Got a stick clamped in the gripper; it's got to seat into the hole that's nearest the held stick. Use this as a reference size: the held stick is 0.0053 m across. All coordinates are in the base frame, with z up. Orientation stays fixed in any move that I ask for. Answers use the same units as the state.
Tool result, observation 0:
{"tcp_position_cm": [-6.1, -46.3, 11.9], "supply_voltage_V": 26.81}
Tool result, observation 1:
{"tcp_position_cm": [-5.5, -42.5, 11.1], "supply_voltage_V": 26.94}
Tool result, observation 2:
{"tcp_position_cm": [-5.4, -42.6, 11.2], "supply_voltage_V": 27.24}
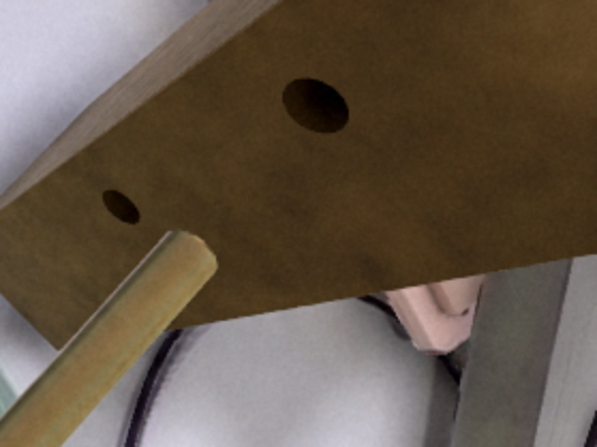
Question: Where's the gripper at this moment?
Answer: [-5.4, -42.6, 11.2]
